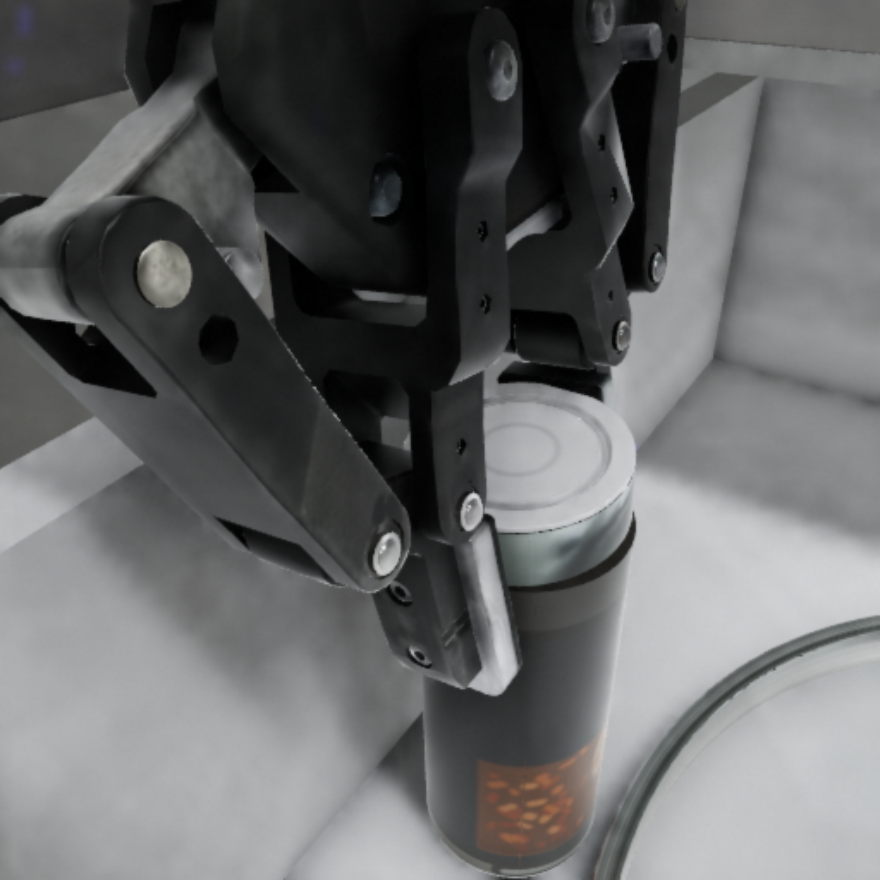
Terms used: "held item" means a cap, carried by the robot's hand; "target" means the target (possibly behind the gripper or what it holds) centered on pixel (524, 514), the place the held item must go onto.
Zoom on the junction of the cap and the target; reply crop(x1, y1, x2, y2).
crop(320, 330, 700, 710)
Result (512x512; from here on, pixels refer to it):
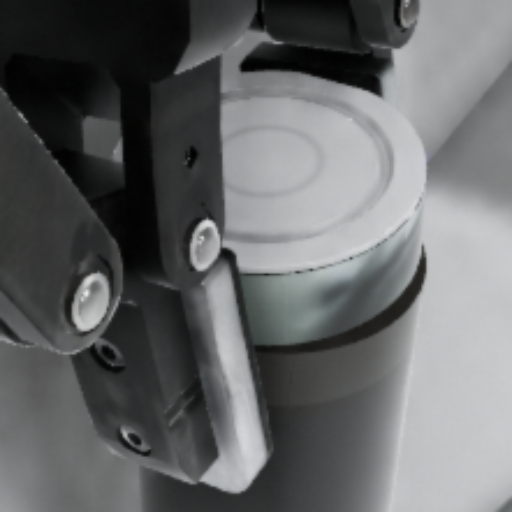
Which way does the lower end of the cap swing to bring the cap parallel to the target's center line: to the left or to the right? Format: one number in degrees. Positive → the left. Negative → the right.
3.4
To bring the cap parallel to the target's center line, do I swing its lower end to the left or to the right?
left
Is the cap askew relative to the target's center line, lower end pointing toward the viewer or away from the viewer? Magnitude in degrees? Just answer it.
away, 3.8 degrees
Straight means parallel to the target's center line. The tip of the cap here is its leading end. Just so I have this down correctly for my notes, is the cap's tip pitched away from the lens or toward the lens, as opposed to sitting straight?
Away
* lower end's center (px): (269, 233)
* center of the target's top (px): (275, 248)
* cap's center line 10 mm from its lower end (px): (266, 176)
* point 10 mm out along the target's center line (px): (278, 189)
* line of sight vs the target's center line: 50.9 degrees
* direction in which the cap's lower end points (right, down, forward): [0.08, 0.79, 0.61]
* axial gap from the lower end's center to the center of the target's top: 2.4 mm
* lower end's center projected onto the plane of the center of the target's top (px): (268, 247)
